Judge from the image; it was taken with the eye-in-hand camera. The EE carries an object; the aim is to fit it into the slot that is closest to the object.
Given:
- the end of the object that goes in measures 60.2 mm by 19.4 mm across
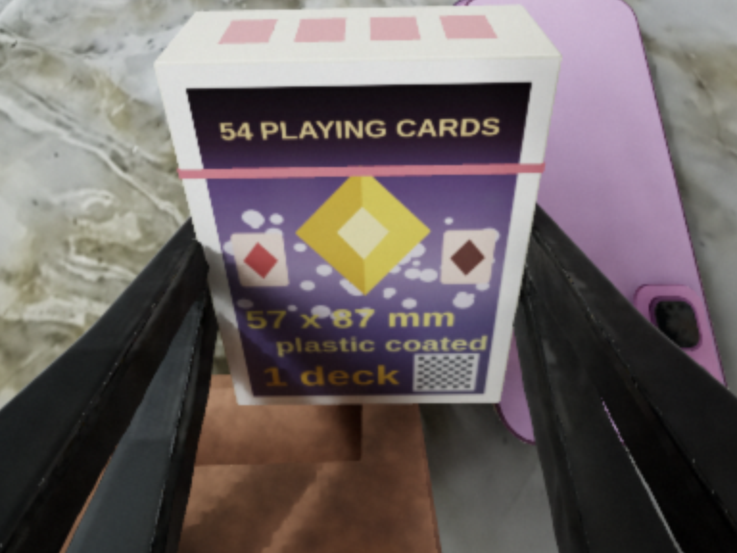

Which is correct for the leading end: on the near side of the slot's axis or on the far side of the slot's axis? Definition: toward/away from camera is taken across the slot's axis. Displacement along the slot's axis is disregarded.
near side
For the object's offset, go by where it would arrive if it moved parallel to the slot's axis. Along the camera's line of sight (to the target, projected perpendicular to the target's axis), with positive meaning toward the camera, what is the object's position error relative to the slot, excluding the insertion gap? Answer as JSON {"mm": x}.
{"mm": 5.4}
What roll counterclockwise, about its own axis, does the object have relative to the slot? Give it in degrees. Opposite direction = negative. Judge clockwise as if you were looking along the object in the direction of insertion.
-1
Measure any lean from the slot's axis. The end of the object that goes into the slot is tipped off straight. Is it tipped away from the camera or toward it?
away
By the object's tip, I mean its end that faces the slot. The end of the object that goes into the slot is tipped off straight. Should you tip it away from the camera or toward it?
toward
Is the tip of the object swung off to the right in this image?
Yes.
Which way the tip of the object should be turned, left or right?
It should be turned to the left.
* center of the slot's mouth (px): (228, 422)
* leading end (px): (368, 359)
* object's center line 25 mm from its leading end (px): (366, 292)
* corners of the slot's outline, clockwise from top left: (120, 391), (362, 384), (361, 460), (61, 470)
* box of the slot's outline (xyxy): [61, 384, 362, 470]
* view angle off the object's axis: 29 degrees
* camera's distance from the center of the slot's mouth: 15.3 cm
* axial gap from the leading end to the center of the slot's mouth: 13.5 mm
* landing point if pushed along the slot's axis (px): (370, 418)
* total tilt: 31 degrees
